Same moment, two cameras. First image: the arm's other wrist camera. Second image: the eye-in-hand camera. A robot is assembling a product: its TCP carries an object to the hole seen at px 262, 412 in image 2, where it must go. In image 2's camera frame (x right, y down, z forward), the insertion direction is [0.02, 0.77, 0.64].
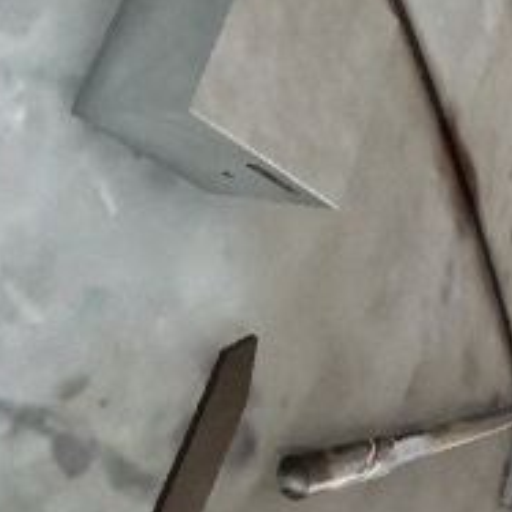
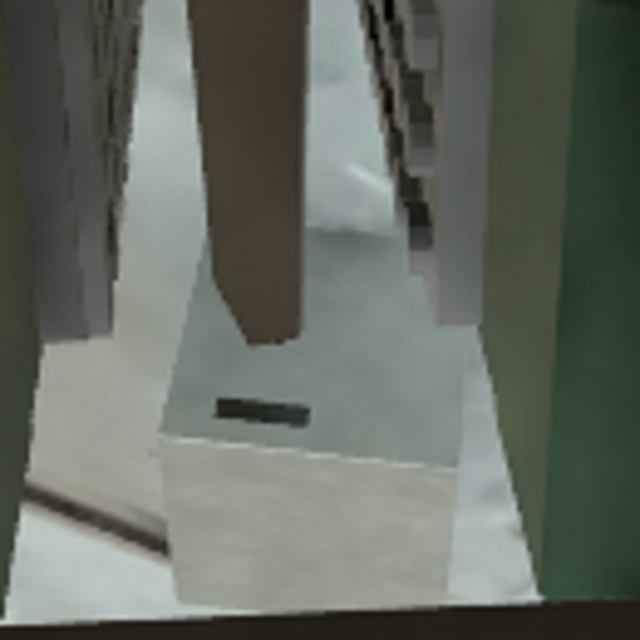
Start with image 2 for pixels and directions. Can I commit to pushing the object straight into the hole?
Not yet. Twist the object 11° counterclockwise, as seen from its rear end. Move the object 10.0 mm away from the camera. Then guide it straight in.
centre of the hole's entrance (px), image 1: (274, 179)
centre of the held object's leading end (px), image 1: (251, 334)
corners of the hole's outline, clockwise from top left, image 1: (244, 164), (257, 165), (301, 194), (288, 192)
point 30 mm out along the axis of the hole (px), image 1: (213, 340)
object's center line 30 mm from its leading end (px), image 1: (181, 505)
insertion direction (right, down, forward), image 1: [0.36, -0.91, 0.19]
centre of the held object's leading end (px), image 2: (258, 344)
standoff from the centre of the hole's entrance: 27.0 mm
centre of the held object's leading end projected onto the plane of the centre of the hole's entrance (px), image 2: (264, 479)
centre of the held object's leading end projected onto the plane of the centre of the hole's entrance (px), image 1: (308, 178)
